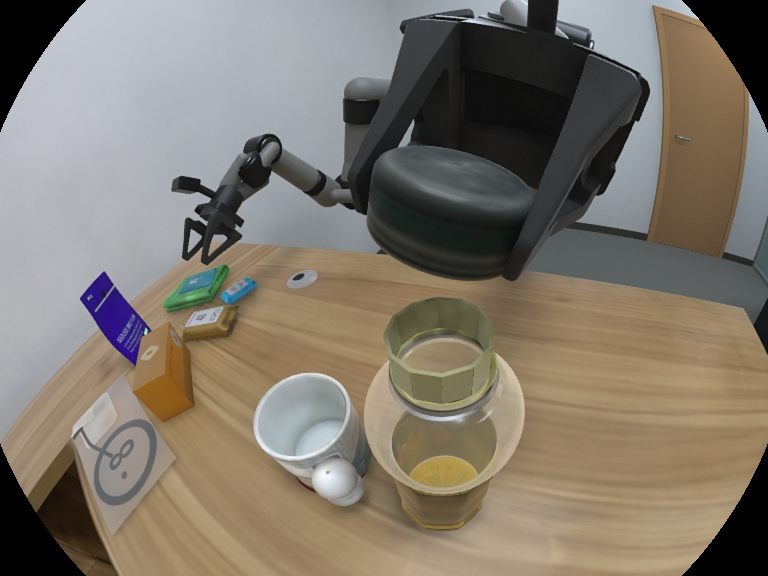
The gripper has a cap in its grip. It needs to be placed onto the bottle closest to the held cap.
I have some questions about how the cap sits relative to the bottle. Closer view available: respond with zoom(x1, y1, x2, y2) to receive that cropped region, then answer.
zoom(220, 70, 560, 410)
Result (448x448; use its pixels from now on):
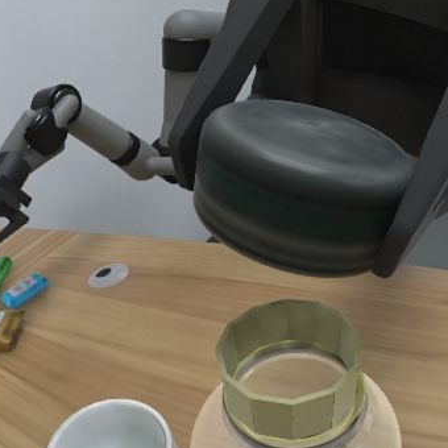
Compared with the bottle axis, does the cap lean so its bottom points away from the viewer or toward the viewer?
Away
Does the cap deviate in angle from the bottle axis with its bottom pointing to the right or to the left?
Left
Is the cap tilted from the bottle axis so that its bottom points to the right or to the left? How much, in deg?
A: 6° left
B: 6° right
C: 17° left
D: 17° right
C
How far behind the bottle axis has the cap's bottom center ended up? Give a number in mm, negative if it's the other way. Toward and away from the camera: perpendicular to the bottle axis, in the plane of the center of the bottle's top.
5.7
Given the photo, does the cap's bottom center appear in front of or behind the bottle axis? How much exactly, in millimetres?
Behind, 5.7 mm
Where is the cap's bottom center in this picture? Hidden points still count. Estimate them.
(295, 210)
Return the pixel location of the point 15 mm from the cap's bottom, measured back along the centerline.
(313, 143)
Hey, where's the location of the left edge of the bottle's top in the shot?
(215, 347)
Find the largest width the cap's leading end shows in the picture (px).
205 px
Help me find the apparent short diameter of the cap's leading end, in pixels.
103 px
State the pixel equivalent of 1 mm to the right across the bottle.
4.2
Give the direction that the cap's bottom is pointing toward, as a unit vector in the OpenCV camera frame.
[-0.11, 0.72, 0.68]
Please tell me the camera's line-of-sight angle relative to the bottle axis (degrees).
46°
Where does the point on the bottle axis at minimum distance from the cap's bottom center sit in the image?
(279, 224)
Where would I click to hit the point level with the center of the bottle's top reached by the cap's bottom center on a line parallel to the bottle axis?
(302, 327)
